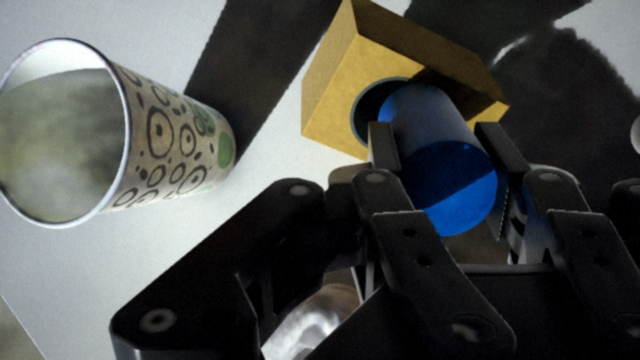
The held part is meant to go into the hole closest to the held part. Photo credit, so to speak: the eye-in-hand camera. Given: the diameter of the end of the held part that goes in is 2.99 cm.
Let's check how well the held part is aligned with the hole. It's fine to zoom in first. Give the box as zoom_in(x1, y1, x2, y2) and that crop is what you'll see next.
zoom_in(320, 10, 570, 260)
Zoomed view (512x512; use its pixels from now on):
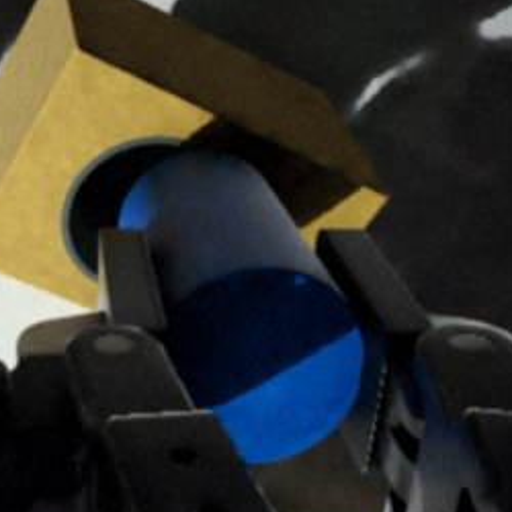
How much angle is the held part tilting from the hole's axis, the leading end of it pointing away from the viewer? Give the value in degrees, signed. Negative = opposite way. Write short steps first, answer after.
If it were straight, the held part would be seen about 32° from end-on
It's seen about 21° from end-on
Its rear end leans 32 - 21 = 11° toward the viewer, so its leading end points away from the viewer
=> 11
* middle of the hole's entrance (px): (151, 220)
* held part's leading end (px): (197, 227)
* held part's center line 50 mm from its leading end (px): (247, 341)
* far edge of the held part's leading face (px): (218, 297)
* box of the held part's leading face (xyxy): [118, 149, 277, 301]
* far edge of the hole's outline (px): (172, 286)
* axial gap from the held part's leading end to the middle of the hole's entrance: 3.9 mm
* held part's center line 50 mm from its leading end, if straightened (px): (254, 397)
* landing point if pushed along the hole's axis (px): (193, 217)
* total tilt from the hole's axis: 11°
